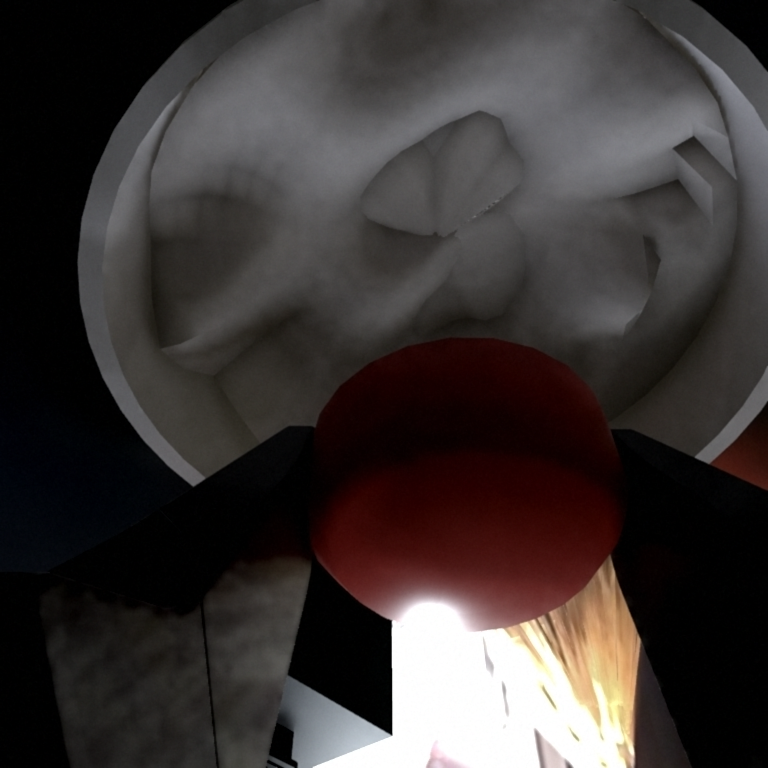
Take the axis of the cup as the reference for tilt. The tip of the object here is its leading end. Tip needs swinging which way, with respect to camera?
Toward the camera.
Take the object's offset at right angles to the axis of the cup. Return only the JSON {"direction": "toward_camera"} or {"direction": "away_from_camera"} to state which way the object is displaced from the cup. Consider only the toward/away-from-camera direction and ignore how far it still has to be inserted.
{"direction": "away_from_camera"}
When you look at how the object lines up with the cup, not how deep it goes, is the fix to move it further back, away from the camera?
No
